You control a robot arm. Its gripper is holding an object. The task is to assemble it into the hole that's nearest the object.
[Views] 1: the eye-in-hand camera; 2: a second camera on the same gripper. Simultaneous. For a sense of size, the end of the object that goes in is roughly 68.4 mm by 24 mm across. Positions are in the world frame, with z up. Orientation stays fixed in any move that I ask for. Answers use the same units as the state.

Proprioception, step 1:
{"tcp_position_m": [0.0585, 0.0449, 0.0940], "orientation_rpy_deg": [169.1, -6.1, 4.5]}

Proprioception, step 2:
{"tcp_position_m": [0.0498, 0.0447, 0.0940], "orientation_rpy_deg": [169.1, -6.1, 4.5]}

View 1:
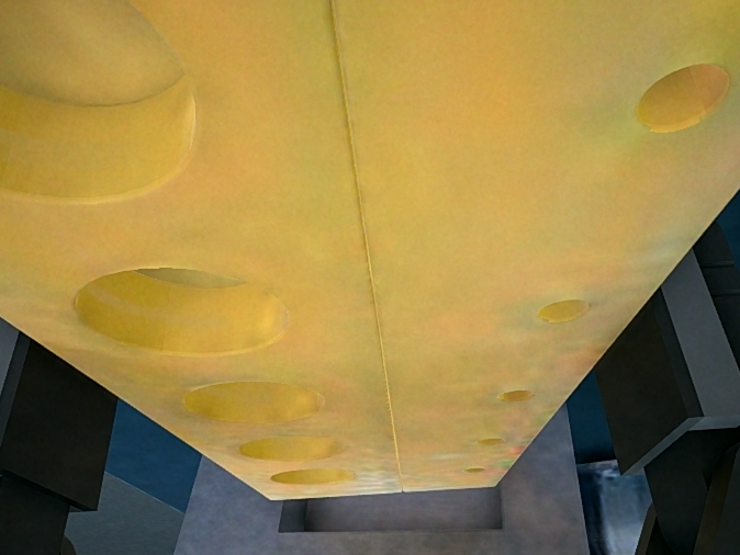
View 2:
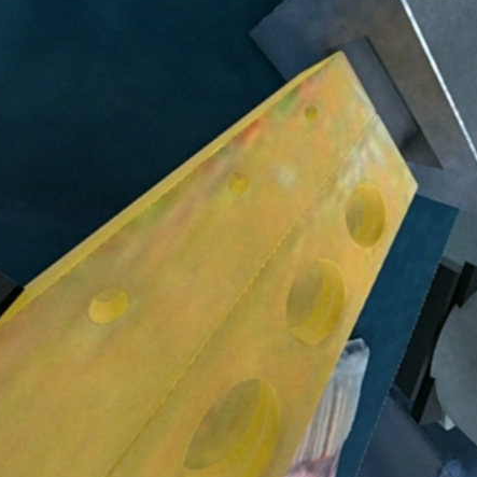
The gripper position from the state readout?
[0.0498, 0.0447, 0.0940]
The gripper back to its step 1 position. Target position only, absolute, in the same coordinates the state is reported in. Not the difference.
[0.0585, 0.0449, 0.0940]
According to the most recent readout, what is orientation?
[169.1, -6.1, 4.5]
